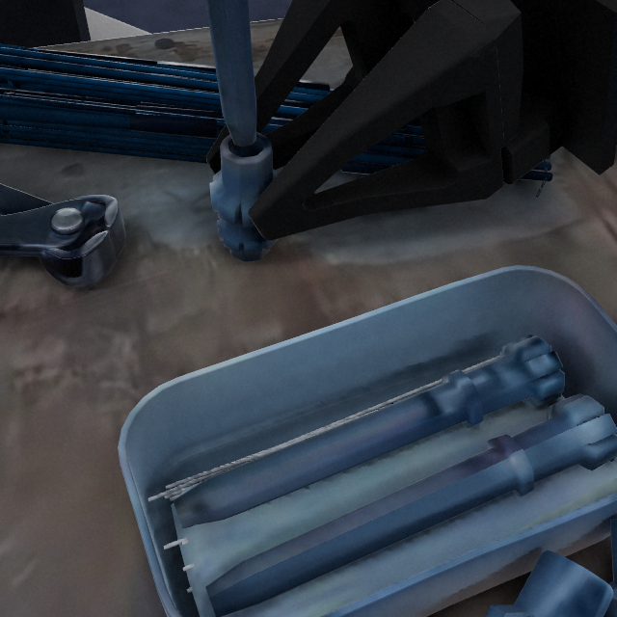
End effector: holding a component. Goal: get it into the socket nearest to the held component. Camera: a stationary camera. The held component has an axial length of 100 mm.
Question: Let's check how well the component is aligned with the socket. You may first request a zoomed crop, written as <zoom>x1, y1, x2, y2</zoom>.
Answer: <zoom>130, 0, 320, 190</zoom>
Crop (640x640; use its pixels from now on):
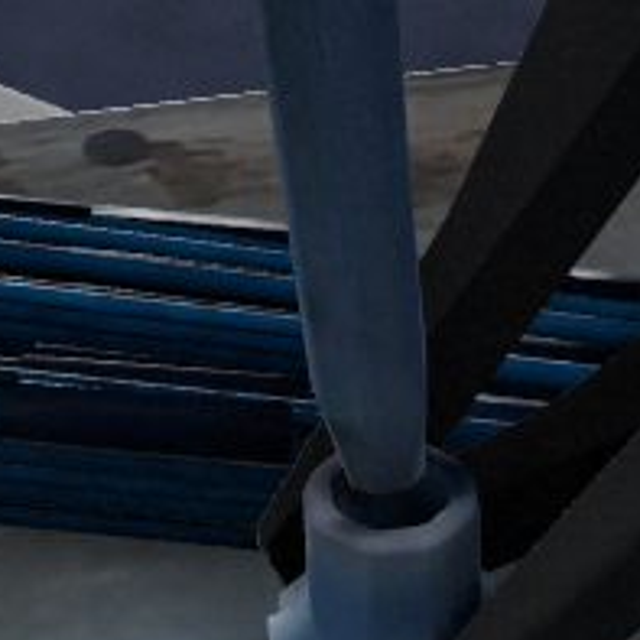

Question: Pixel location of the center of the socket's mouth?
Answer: (391, 490)

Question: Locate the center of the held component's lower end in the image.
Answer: (385, 469)

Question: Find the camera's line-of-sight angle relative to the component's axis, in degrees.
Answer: 52

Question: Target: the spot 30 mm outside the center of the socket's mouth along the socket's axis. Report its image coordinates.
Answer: (382, 170)

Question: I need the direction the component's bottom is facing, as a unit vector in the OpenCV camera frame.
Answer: [0.02, 0.62, 0.78]

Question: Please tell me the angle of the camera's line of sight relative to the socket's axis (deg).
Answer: 52

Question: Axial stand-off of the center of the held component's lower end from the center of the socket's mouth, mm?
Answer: 2.2 mm

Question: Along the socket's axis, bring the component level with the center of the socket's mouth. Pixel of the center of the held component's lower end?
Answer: (385, 489)

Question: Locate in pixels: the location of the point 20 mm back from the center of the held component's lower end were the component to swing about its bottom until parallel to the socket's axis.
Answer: (379, 261)

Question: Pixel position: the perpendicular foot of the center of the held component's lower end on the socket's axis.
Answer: (390, 469)

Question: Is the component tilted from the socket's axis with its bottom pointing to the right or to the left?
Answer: Right

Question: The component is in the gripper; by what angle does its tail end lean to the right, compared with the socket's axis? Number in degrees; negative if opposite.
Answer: -4

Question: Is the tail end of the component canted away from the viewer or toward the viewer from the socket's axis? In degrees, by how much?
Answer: 0°

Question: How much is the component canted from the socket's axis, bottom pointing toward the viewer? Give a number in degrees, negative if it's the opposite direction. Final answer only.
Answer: 0
